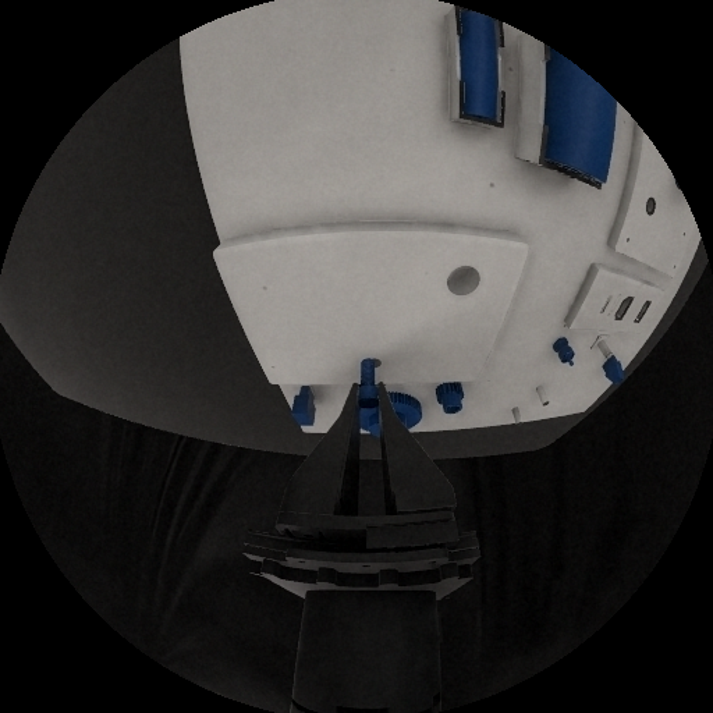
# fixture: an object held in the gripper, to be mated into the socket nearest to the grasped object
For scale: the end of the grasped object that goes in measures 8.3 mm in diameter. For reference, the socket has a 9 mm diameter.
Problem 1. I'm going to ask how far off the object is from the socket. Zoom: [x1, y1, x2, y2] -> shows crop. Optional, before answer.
[300, 320, 440, 460]
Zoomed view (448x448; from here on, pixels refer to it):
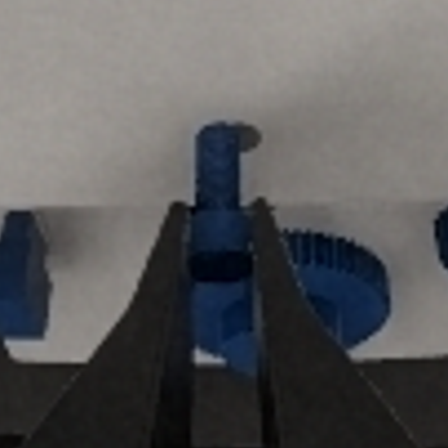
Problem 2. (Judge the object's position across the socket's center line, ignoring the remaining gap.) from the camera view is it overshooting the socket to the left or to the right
to the left
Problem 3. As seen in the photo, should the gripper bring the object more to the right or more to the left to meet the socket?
It should bring it more to the right.
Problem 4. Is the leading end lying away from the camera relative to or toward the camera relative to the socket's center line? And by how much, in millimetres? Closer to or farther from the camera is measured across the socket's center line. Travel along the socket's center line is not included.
Toward, 1.7 mm
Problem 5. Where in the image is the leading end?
(218, 135)
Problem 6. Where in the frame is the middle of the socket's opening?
(237, 138)
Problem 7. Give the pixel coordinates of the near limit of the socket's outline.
(237, 123)
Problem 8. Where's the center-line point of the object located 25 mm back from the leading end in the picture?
(219, 250)
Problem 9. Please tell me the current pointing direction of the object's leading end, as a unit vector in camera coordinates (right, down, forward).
[0.02, -0.77, 0.64]
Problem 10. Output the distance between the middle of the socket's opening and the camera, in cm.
15.6 cm
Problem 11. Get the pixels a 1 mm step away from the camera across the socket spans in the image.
3.3
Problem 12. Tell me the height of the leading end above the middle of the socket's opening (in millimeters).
0.6 mm
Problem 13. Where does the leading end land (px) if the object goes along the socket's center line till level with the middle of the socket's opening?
(218, 133)
